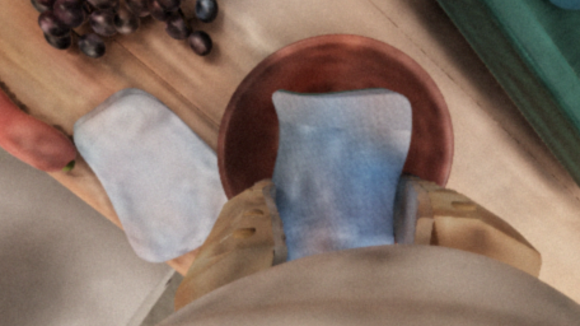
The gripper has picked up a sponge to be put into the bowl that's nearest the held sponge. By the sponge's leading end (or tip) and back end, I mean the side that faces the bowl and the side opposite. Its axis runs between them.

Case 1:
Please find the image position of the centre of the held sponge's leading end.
(334, 186)
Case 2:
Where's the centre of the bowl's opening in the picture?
(331, 159)
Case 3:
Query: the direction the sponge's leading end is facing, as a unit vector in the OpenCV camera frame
[0.09, -0.29, 0.95]
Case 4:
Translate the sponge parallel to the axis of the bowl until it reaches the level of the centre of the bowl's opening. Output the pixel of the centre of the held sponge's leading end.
(334, 181)
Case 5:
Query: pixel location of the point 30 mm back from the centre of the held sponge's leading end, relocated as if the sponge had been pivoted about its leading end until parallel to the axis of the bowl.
(336, 205)
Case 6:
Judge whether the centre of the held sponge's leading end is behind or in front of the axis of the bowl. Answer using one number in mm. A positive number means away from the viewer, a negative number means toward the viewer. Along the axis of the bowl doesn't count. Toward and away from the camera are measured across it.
15
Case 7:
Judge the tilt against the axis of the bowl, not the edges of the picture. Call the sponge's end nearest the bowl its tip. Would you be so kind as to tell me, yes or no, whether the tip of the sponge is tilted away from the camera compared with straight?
No
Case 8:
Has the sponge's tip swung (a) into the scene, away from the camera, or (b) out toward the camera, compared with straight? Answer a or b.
b
